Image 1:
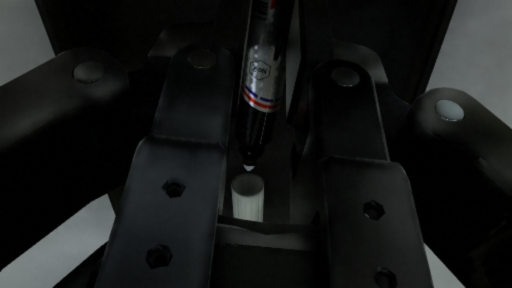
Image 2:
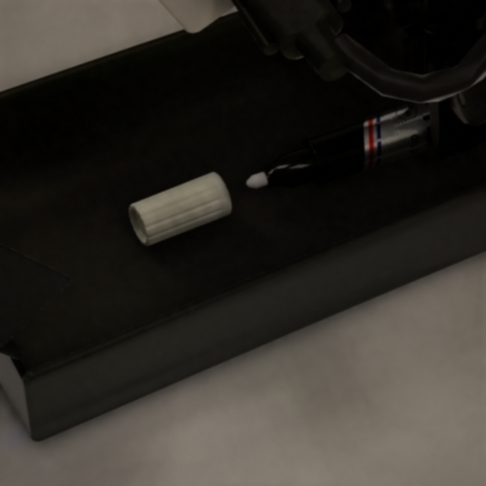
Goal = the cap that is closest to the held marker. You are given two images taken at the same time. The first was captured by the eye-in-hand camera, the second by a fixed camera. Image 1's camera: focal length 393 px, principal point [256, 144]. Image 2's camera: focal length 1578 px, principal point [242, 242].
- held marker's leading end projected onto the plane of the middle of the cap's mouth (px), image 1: [248, 183]
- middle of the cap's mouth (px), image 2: [221, 193]
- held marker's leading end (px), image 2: [246, 184]
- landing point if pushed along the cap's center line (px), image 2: [222, 194]
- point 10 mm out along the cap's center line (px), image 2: [250, 181]
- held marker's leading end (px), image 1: [248, 169]
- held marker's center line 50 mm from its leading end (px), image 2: [396, 134]
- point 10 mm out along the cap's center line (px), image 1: [247, 166]
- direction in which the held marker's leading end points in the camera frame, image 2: [-0.92, 0.32, -0.22]
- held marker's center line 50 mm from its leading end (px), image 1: [262, 65]

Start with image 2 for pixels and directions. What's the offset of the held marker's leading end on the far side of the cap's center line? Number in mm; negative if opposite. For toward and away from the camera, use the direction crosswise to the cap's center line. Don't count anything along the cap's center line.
-0.2

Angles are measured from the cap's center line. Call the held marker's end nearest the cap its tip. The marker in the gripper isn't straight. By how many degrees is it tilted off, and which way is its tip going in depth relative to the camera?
6°, tip away from the camera
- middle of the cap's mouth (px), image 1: [247, 183]
